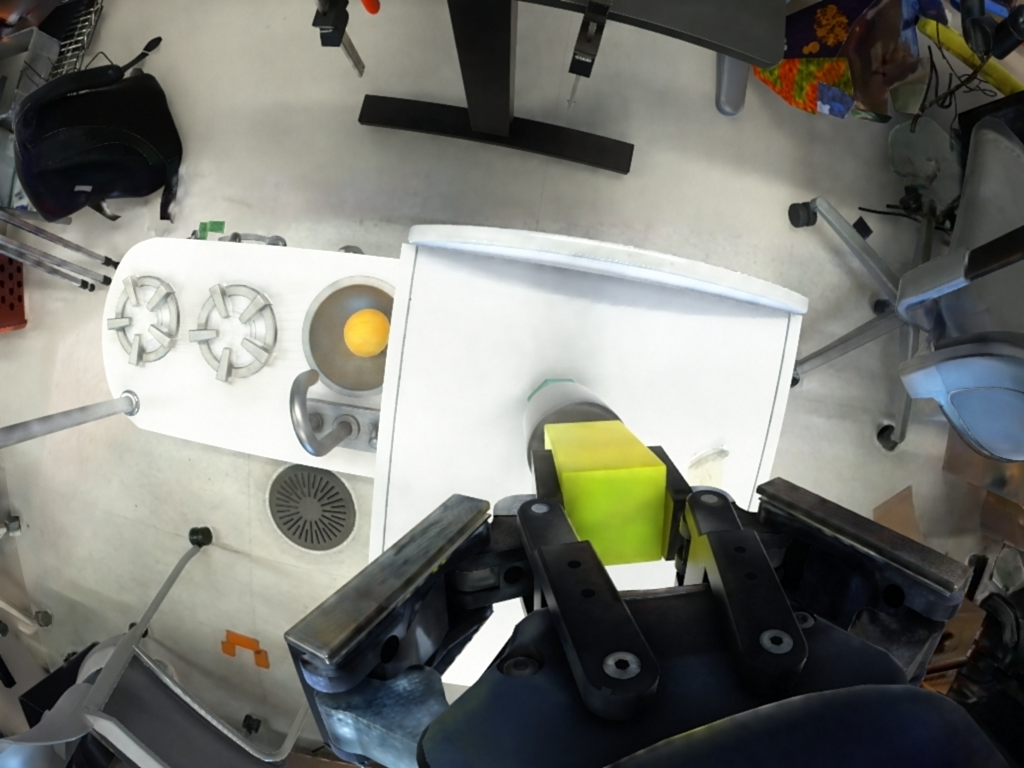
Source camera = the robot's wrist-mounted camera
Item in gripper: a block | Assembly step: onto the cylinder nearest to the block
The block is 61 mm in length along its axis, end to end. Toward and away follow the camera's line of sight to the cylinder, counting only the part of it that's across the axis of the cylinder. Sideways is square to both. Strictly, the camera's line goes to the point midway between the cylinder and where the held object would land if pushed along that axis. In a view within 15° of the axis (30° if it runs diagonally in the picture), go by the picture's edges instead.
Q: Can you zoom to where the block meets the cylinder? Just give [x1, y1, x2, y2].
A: [440, 340, 670, 570]
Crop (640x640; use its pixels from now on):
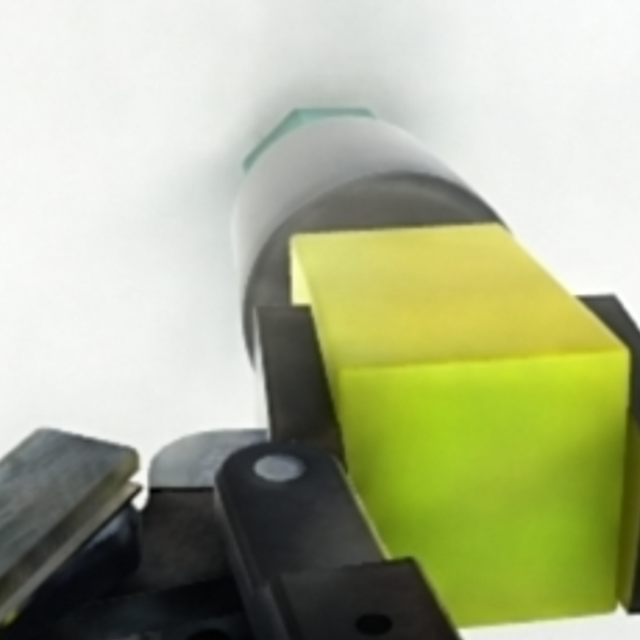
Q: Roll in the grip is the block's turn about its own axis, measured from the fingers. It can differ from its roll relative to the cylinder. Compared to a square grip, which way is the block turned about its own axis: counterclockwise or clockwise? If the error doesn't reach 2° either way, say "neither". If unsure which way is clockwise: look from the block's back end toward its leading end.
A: neither
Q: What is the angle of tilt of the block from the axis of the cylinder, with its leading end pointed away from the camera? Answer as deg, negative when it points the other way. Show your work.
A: Leading end at x=398, y=332
50 mm back along its center line: x=466, y=462
If it were straight, that would be at x=464, y=465
The difference has a component of 2.0 px towards the camera
At about 8.48 px/mm, that's 2.0 / 8.48 = 0.2 mm
Its back end leans asin(0.2 / 50) = 0° that way
=> 0
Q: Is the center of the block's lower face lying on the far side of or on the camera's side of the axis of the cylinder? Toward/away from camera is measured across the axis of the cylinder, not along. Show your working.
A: Leading end at x=398, y=332, cylinder at x=392, y=319
Gap along the axis ≈ 12.3 mm
Pushed straight on, it lands at x=386, y=308
Its miss has a component of 12.7 px towards the camera
Scale that way ≈ 6.46 px/mm
Offset = 12.7 / 6.46 = 2.0 mm
=> Camera's side
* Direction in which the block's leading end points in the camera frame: [-0.02, -0.14, 0.99]
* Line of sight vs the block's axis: 18°
